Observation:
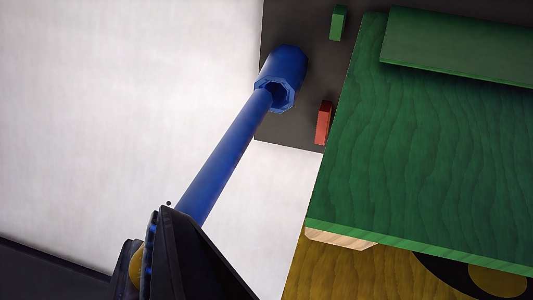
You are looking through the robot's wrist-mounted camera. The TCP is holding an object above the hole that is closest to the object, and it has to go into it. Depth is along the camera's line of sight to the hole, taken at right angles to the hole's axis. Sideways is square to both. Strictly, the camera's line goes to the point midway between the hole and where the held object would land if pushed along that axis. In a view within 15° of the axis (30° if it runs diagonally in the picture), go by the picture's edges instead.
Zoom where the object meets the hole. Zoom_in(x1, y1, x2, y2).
zoom_in(190, 40, 310, 160)
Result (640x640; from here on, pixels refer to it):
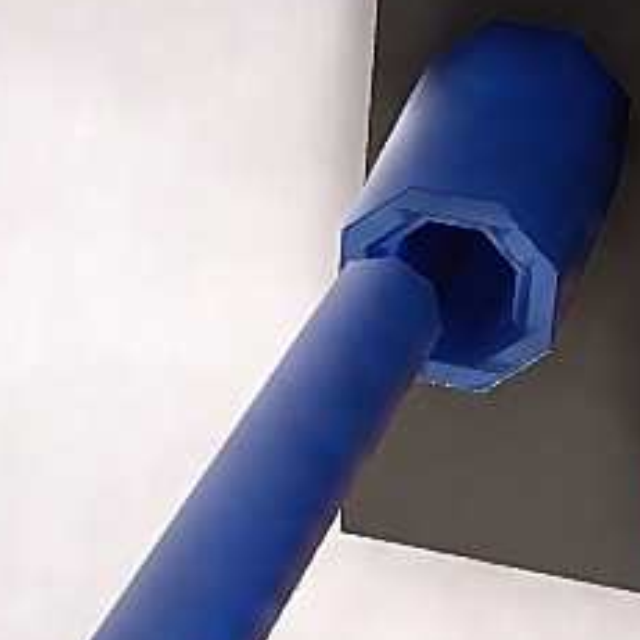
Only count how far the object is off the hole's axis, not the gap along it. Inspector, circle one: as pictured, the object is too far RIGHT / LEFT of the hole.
Left
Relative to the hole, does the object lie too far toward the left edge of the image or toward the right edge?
It lies too far toward the left edge.
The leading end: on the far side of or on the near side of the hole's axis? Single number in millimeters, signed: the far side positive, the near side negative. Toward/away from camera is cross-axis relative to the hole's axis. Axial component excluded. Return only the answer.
-2.1
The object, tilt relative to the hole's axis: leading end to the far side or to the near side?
Far side
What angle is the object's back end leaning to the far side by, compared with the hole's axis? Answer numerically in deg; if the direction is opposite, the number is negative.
-11.0
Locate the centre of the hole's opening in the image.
(446, 291)
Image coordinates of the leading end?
(390, 301)
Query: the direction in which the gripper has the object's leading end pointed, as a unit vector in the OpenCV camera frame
[0.20, -0.41, 0.89]
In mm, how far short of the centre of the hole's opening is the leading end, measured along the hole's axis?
7.8 mm
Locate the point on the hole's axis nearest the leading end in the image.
(423, 341)
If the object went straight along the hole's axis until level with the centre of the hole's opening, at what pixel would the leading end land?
(414, 251)
